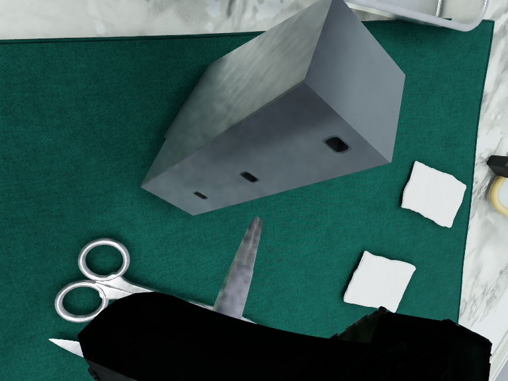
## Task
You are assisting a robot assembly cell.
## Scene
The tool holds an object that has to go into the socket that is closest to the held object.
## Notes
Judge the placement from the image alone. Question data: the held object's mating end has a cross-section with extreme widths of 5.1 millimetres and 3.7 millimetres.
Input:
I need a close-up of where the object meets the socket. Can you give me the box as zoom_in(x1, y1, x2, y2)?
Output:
zoom_in(180, 120, 370, 310)
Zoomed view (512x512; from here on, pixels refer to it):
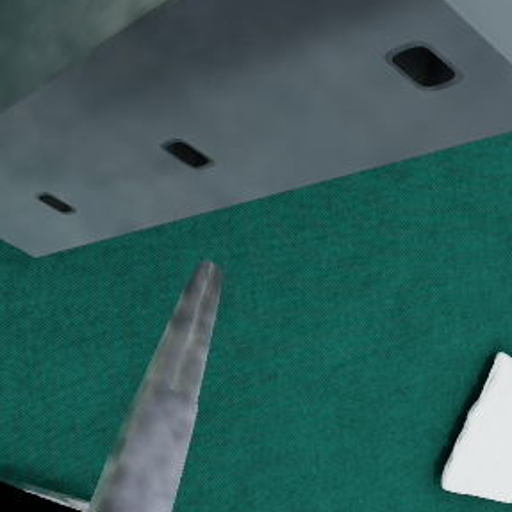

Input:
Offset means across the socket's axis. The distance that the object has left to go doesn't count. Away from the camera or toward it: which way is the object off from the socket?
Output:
toward

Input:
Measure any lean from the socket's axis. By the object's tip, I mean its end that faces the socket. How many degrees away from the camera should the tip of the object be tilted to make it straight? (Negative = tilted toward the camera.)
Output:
-21°

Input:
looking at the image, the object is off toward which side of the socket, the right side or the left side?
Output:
the right side

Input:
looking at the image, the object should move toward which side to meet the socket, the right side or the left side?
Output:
the left side

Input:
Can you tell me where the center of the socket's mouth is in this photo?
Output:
(187, 154)

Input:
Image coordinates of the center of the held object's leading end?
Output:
(211, 264)

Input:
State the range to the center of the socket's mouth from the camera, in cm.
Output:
11.4 cm

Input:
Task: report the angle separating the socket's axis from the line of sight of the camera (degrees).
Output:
63 deg

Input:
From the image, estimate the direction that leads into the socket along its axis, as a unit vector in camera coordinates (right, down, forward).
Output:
[0.31, -0.85, 0.42]

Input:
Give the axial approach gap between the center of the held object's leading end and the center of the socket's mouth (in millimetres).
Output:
15.7 mm

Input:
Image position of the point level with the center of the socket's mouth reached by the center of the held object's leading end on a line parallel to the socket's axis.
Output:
(248, 156)
